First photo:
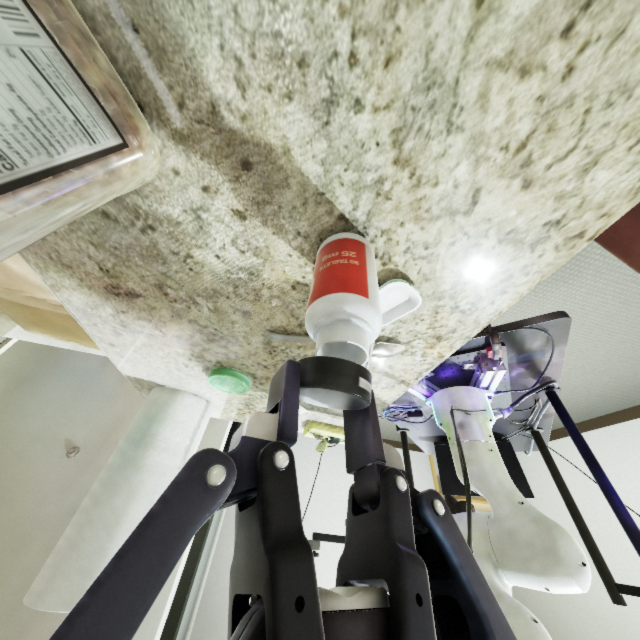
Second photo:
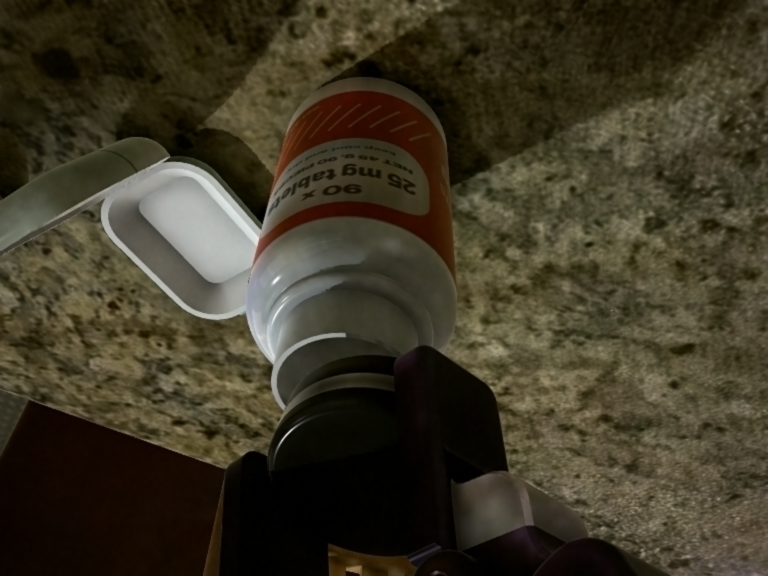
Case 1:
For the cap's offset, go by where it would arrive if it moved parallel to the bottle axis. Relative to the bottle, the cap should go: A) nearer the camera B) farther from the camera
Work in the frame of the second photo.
B

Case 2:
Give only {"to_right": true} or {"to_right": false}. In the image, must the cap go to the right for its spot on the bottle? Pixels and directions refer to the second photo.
{"to_right": false}

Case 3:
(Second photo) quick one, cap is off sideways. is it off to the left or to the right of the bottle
to the right

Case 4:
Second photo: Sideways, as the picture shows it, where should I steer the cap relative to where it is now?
Further left

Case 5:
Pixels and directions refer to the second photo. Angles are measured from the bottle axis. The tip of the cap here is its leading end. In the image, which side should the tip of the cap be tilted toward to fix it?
Left

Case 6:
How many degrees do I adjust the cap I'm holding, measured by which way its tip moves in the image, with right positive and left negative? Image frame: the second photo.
-8°

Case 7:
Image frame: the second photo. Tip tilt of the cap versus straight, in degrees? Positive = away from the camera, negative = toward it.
+6°
